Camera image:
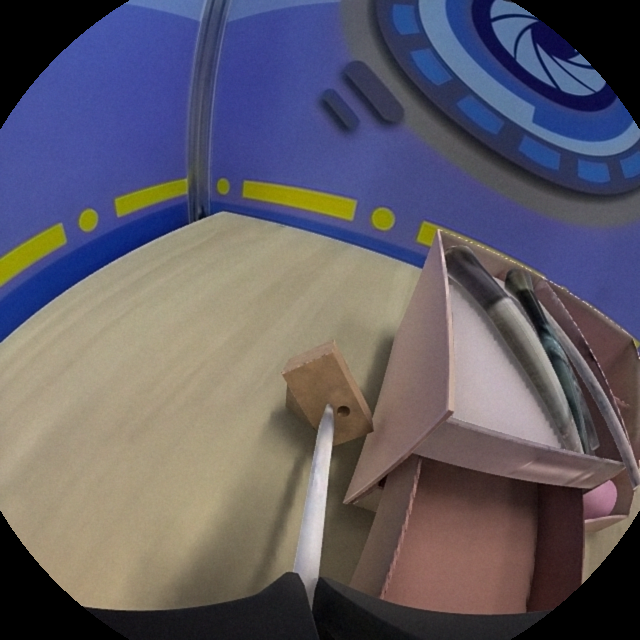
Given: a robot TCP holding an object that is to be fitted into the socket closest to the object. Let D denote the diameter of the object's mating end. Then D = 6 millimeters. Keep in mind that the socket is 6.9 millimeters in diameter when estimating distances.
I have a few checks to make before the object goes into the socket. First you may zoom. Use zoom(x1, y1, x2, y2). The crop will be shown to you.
zoom(270, 380, 370, 480)
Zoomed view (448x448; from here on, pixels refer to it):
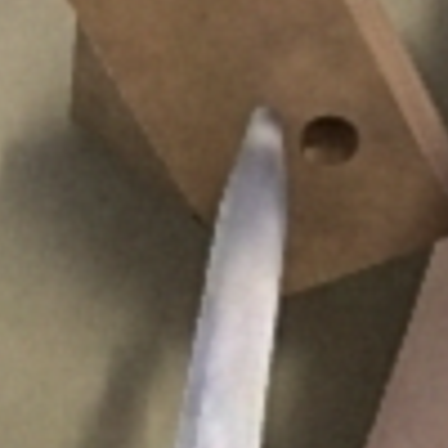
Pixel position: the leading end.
(266, 118)
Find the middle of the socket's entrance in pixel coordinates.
(329, 140)
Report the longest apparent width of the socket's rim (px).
62 px
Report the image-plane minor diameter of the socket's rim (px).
51 px
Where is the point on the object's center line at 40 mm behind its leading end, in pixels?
(228, 413)
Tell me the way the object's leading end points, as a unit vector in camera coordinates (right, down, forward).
[0.11, -0.33, 0.94]
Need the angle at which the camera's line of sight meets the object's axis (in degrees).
39°
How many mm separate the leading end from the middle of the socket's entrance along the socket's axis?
1 mm
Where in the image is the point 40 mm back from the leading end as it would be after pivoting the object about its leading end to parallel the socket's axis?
(235, 374)
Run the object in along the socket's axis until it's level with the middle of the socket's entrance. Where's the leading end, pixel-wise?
(266, 113)
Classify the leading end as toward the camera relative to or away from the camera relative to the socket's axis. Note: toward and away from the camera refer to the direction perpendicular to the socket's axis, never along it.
toward
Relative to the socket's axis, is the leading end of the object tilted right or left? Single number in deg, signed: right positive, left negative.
1
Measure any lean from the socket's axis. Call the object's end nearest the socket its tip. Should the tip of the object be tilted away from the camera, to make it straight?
Yes
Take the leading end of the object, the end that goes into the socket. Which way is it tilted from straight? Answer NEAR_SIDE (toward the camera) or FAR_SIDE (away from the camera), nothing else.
NEAR_SIDE
